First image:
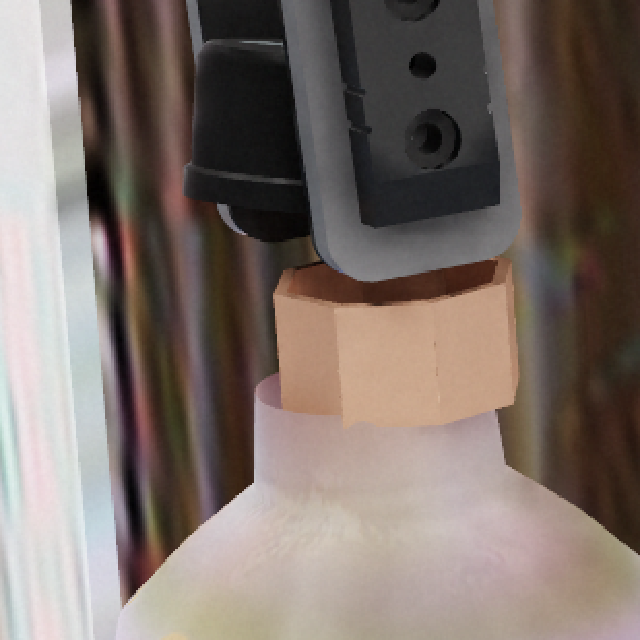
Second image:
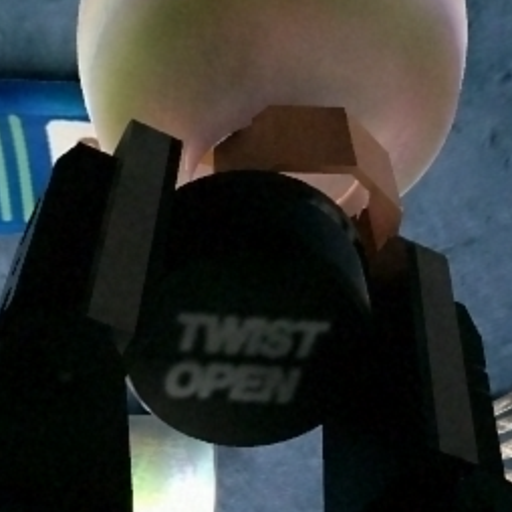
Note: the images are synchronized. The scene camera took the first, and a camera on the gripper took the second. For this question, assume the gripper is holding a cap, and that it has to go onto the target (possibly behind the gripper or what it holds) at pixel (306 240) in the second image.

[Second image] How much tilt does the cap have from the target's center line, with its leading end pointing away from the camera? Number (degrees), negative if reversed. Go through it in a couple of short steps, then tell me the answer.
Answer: If it were straight, the cap would be seen about 43° from end-on
It's seen about 32° from end-on
Its back end leans 43 - 32 = 11° toward the camera, so its leading end points away from the camera
So: +11
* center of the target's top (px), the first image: (392, 276)
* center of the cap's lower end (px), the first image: (329, 201)
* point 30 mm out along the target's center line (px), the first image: (374, 9)
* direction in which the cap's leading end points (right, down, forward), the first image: [-0.05, 1.00, 0.08]
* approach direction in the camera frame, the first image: [0.07, 0.97, 0.21]
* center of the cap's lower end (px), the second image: (244, 281)
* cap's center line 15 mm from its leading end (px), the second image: (249, 346)
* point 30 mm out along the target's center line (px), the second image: (331, 405)
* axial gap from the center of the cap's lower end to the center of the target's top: 7.5 mm
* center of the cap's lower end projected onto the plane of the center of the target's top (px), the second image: (241, 244)
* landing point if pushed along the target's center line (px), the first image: (333, 266)
